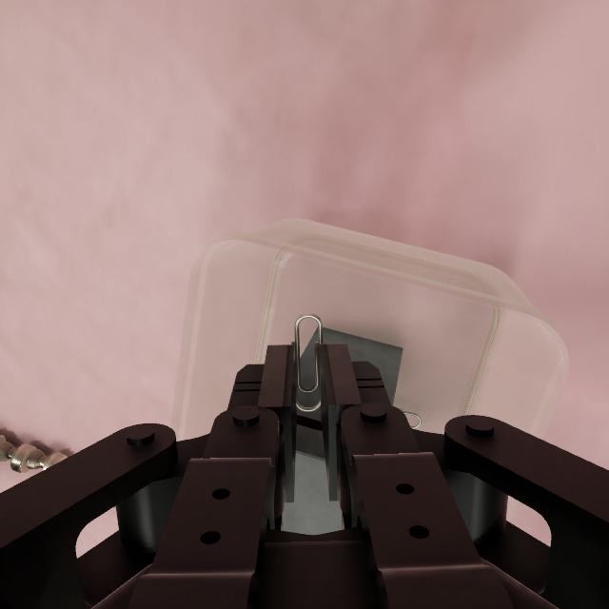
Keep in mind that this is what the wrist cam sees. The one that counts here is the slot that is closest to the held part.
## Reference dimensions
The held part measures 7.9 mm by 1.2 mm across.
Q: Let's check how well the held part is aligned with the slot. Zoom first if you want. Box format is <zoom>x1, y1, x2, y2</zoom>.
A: <zoom>210, 290, 420, 500</zoom>
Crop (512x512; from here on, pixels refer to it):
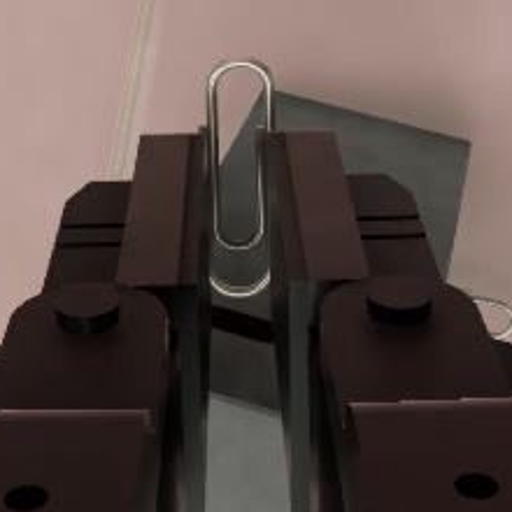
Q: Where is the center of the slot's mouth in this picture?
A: (229,320)
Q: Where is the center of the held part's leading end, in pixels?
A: (240,297)
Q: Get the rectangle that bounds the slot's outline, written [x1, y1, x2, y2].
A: [175, 297, 281, 345]
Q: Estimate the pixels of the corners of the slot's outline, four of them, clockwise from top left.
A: (185,297), (281,324), (274,345), (175,317)
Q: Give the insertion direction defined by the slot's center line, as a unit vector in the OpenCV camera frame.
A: [-0.18, 0.91, 0.36]
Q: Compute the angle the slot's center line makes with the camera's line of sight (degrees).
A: 58 degrees
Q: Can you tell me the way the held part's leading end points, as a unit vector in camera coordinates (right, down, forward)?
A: [0.02, 0.92, 0.39]
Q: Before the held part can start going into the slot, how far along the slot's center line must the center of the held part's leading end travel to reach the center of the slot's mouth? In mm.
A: 6.4 mm
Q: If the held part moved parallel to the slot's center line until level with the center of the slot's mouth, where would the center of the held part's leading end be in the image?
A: (229,347)
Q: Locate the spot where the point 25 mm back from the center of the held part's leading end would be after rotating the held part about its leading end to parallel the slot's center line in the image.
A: (285,88)
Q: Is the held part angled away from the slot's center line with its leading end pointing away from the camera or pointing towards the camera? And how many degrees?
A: Away, 3 degrees
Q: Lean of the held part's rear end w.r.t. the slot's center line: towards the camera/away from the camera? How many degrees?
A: Towards, 3 degrees
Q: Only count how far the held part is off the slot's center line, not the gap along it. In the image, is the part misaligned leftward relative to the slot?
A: No
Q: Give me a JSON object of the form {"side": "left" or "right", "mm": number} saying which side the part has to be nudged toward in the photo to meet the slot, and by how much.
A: {"side": "left", "mm": 0.7}
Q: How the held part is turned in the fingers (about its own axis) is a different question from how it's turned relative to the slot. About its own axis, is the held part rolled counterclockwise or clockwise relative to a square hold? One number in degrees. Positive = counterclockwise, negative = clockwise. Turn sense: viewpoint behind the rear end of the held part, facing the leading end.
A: +2
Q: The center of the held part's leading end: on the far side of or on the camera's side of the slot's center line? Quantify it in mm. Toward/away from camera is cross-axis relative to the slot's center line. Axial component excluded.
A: Camera's side, 5.2 mm
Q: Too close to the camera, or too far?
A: Too close.
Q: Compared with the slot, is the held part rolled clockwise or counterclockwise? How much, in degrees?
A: Counterclockwise, 16 degrees
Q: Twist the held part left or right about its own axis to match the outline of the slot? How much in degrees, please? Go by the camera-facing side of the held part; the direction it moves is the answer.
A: Left, 16 degrees
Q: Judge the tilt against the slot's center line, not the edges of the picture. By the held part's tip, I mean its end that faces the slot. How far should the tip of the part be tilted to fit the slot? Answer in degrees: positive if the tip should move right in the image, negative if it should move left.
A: -11°
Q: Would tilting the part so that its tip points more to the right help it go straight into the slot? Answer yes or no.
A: no
